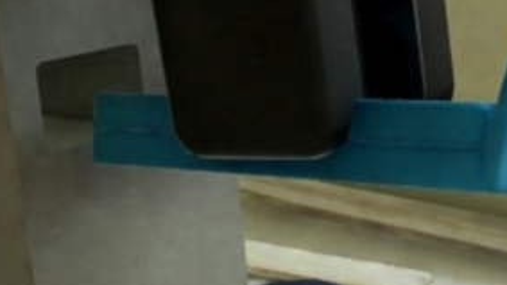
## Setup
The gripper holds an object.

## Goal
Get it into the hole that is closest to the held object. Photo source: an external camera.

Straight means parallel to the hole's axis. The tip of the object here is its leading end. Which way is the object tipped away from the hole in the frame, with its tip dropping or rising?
dropping
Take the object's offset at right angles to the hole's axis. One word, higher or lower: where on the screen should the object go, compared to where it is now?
higher
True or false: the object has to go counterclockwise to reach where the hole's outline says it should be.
True.
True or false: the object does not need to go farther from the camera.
True
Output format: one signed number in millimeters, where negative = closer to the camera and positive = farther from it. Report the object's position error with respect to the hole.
1.4
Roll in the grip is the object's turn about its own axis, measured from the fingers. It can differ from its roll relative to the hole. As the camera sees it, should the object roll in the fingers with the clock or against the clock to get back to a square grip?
against the clock
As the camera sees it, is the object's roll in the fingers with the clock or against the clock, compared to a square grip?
with the clock
